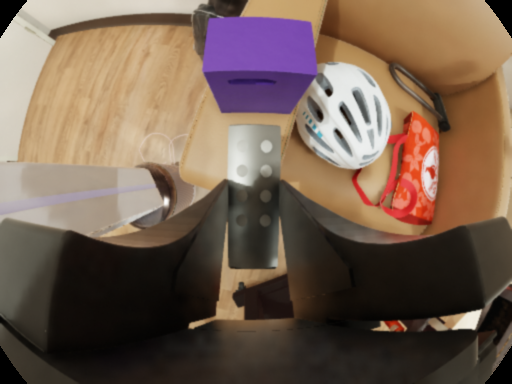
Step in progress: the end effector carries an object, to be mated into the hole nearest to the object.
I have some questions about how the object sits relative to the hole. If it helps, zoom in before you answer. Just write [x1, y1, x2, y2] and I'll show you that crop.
[90, 70, 360, 340]
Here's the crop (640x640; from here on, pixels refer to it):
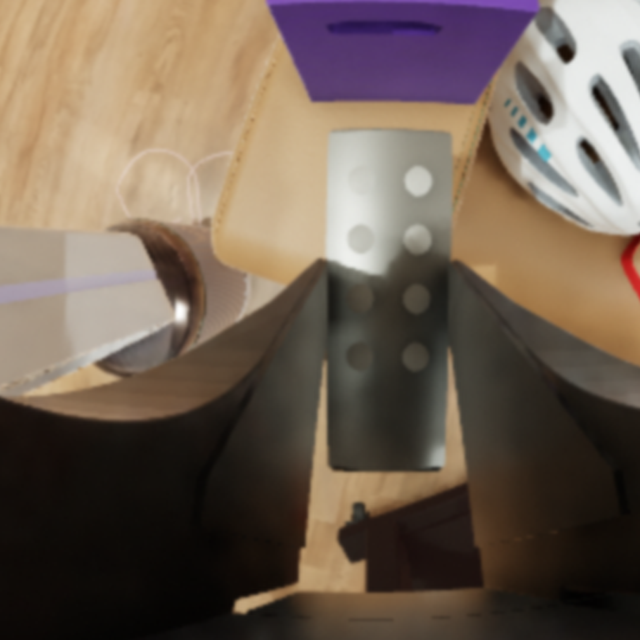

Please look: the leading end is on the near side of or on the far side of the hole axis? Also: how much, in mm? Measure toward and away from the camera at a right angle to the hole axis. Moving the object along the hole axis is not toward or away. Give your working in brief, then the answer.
Leading end at [390, 131], hole at [384, 27]
Gap along the axis ≈ 33.1 mm
Pushed straight in, it lands at [391, 20]
Its miss has a component of 7.2 px to the near side
Scale that way ≈ 1.51 px/mm
Offset = 7.2 / 1.51 = 4.8 mm
Answer: 4.8 mm to the near side
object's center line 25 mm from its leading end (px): [389, 225]
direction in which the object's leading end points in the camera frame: [0.01, -1.00, -0.07]
